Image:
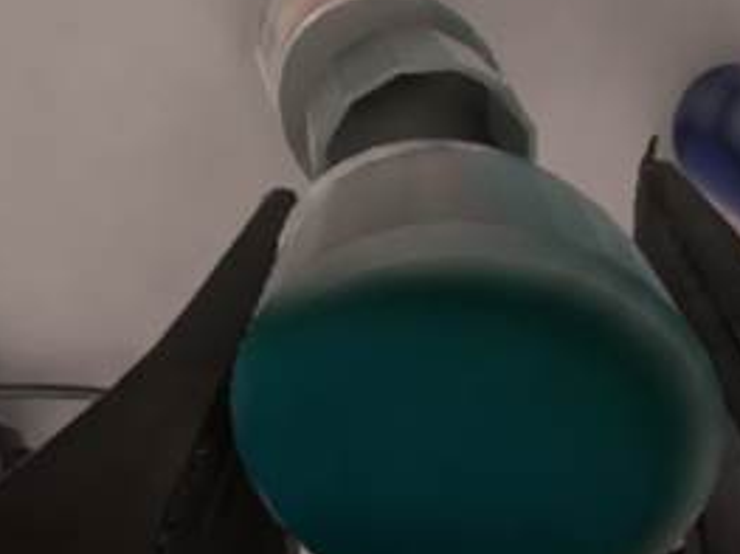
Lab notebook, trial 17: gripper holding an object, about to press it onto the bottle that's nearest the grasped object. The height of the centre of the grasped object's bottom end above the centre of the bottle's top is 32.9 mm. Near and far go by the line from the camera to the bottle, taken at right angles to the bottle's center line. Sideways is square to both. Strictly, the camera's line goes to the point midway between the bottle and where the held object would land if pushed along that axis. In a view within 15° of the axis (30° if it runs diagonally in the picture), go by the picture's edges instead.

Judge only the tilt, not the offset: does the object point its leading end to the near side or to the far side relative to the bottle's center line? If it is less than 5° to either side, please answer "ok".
far side

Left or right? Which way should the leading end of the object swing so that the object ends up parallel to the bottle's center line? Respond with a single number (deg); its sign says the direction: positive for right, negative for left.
-12

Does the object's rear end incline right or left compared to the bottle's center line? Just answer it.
left

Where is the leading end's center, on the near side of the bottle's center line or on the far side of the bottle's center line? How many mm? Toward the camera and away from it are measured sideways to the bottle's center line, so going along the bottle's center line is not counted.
far side, 3.0 mm

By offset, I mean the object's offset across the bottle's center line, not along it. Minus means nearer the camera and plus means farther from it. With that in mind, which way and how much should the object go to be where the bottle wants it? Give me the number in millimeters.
-3.0 mm

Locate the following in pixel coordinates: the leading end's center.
[464, 333]

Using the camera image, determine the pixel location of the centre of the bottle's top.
[429, 166]

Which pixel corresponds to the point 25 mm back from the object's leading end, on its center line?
[456, 491]

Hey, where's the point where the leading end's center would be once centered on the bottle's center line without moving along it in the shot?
[499, 292]

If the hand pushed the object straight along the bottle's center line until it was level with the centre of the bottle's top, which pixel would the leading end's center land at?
[404, 198]
